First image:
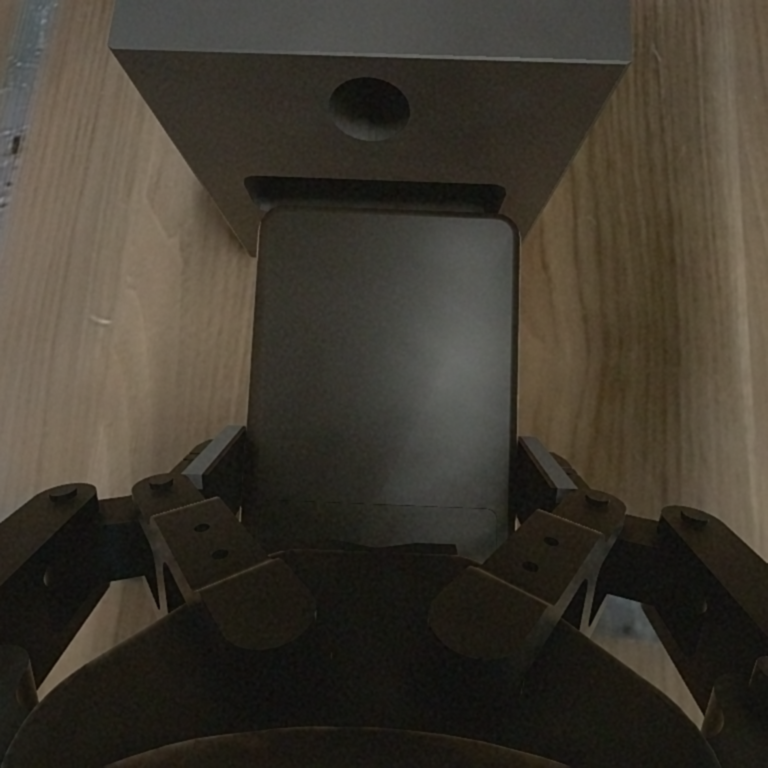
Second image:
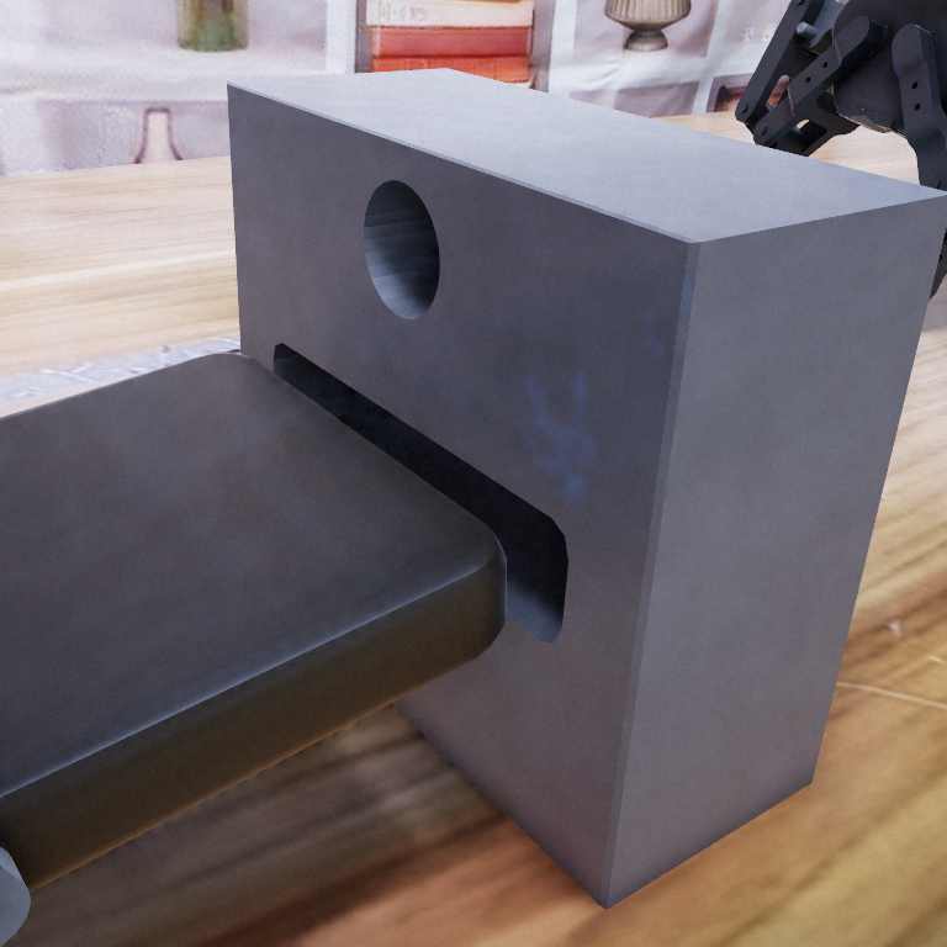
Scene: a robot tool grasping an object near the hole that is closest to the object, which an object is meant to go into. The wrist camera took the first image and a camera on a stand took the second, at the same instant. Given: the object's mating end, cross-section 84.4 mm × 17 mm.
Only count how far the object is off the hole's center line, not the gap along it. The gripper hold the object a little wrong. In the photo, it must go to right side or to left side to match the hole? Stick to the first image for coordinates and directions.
Left side
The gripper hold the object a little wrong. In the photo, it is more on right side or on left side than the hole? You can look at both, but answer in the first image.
Right side
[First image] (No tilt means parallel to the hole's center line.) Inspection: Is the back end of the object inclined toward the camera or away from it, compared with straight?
The back end is inclined 6° away from the camera.
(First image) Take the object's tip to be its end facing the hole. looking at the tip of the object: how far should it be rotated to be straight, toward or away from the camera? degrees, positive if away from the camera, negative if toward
+6°
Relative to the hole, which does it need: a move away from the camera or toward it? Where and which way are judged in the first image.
away
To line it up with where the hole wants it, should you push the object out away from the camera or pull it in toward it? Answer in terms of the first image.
Push out
